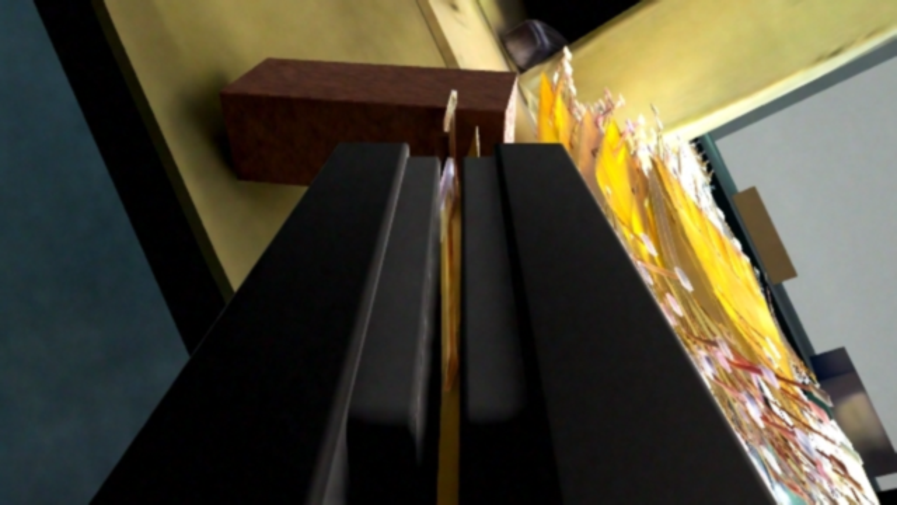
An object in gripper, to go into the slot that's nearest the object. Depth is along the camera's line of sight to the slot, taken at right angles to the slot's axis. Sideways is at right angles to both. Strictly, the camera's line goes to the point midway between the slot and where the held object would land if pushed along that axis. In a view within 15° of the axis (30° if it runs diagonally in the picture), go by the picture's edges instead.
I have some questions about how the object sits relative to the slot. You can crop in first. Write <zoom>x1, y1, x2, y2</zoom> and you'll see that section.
<zoom>290, 0, 570, 280</zoom>
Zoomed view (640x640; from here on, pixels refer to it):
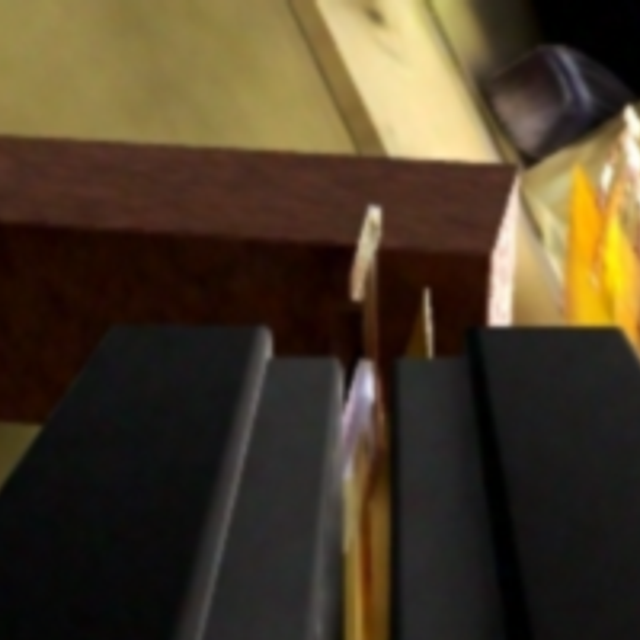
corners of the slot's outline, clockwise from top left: [333, 310], [372, 312], [372, 403], [334, 400]
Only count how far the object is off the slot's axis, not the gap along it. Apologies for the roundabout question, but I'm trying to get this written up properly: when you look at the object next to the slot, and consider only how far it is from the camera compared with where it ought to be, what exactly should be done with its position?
Move it farther from the camera
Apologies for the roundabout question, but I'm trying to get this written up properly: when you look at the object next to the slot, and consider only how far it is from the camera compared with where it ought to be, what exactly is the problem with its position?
It's too close to the camera
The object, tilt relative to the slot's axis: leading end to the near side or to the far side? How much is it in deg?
far side, 5°
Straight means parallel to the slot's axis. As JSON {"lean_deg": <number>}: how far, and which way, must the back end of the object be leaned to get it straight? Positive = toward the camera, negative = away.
{"lean_deg": -5}
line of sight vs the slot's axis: 27°
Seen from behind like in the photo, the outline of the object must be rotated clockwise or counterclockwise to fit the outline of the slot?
counterclockwise
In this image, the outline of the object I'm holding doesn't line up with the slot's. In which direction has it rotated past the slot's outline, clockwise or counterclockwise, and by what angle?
Clockwise, 14°.
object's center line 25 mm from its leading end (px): [364, 349]
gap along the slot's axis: 1.1 mm
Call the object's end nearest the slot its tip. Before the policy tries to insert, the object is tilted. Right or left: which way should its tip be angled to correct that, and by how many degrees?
Right, 9 degrees
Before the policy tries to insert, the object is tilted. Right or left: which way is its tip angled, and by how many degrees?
Left, 9 degrees
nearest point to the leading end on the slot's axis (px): [350, 362]
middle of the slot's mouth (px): [352, 357]
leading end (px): [365, 240]
